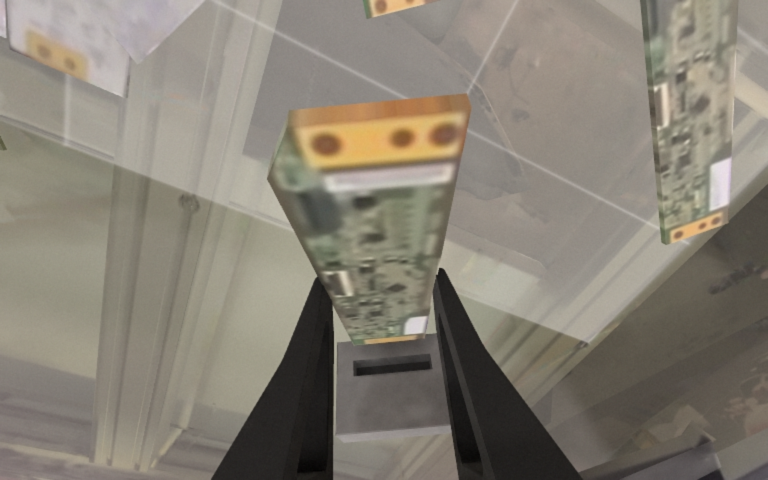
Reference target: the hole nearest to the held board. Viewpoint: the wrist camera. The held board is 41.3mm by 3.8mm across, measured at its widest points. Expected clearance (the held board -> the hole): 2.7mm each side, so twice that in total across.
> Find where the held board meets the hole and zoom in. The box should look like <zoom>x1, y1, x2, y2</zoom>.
<zoom>280, 150, 580, 450</zoom>
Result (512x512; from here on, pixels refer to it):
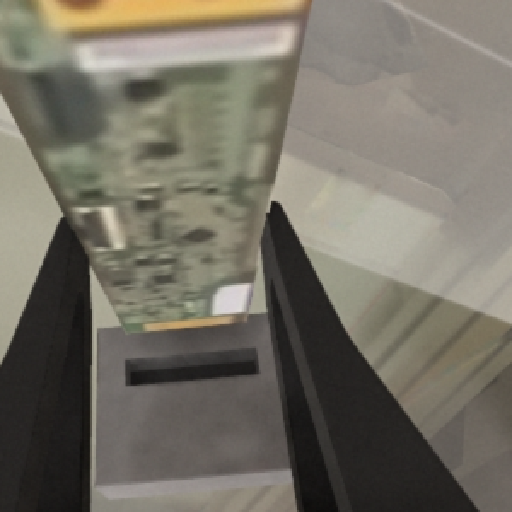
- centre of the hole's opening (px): (191, 366)
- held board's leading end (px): (185, 322)
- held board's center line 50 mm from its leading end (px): (178, 276)
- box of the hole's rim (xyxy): [125, 347, 260, 386]
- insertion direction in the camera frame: [0.07, 0.61, 0.79]
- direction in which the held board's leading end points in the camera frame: [0.05, 0.50, 0.86]
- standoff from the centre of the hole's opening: 13.4 mm
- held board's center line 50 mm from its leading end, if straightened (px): (175, 253)
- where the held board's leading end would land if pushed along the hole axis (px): (187, 336)
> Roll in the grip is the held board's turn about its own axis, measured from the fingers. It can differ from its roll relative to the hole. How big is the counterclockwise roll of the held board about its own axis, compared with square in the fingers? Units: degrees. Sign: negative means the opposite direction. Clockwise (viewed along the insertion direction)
1.1
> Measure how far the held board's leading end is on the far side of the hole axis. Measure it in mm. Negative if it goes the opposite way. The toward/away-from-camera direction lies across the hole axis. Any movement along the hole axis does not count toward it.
10.8
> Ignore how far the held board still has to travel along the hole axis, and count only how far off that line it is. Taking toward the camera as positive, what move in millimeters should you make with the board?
10.8 mm
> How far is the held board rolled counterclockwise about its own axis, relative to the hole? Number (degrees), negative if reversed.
0.1
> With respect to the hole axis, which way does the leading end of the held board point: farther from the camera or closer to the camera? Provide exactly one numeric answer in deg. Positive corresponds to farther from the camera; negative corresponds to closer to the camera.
7.8
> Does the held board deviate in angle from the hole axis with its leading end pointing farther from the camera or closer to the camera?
farther
